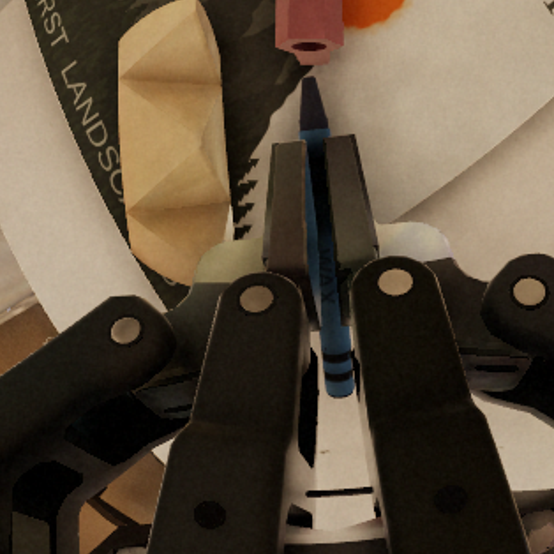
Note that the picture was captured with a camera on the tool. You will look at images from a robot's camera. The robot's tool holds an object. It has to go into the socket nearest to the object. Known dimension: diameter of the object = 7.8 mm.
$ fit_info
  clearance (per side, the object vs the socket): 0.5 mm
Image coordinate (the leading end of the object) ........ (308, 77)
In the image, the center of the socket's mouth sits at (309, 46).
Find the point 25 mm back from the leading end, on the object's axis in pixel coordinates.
(319, 179)
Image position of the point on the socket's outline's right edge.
(326, 46)
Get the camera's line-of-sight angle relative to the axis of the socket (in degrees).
75°
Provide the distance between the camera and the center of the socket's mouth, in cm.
10.0 cm
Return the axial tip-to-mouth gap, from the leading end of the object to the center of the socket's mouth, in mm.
7.3 mm
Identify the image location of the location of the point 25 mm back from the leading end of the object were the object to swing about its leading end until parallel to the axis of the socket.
(307, 180)
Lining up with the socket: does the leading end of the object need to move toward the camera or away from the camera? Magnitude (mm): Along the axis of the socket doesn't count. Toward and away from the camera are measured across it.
toward, 1.7 mm
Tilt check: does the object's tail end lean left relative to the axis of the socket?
no
